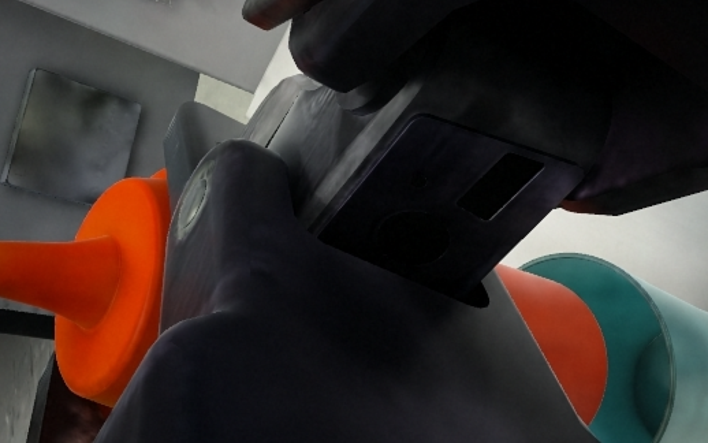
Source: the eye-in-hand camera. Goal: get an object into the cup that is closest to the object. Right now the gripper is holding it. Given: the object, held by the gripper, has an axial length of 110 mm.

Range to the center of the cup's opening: 16.3 cm
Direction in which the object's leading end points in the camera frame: [0.74, 0.27, 0.62]

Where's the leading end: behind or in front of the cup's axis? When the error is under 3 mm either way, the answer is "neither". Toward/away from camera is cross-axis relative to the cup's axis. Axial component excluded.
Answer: neither

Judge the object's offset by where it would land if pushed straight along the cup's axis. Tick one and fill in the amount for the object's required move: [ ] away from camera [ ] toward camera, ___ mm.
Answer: Toward camera, 2 mm

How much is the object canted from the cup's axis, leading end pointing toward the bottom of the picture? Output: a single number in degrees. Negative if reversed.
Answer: 0.5

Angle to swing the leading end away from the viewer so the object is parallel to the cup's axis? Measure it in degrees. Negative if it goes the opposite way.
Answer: 0.3
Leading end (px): (530, 363)
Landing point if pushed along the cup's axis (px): (550, 367)
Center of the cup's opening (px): (559, 366)
